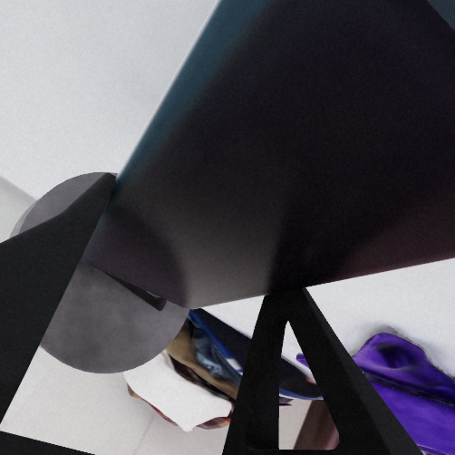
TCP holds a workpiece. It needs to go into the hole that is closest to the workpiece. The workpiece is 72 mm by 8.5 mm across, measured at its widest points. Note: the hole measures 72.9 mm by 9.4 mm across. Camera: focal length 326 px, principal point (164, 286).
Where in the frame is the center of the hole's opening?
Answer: (120, 273)
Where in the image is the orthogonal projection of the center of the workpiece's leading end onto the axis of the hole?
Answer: (128, 273)
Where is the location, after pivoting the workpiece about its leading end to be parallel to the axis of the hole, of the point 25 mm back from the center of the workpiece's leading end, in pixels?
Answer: (162, 279)
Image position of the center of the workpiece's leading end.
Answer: (136, 279)
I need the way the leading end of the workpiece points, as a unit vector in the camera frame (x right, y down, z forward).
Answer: [-0.40, 0.16, 0.91]
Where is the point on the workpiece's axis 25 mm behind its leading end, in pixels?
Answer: (153, 270)
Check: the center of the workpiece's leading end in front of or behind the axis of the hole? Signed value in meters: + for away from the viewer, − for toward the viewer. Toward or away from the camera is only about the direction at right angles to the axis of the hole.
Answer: 0.0049
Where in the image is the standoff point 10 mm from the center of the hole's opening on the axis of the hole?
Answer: (128, 273)
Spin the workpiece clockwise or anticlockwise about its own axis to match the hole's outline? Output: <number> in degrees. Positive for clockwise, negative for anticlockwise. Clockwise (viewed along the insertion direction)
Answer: 7
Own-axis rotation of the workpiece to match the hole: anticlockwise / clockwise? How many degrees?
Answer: Clockwise, 7 degrees
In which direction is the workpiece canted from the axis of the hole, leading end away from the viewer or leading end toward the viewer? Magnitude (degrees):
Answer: Away, 11 degrees
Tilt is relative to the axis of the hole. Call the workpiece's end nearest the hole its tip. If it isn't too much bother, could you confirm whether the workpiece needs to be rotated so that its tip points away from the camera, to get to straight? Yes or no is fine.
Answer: No
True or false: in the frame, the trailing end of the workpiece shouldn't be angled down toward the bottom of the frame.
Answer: False
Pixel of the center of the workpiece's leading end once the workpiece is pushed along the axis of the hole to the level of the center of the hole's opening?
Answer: (127, 279)
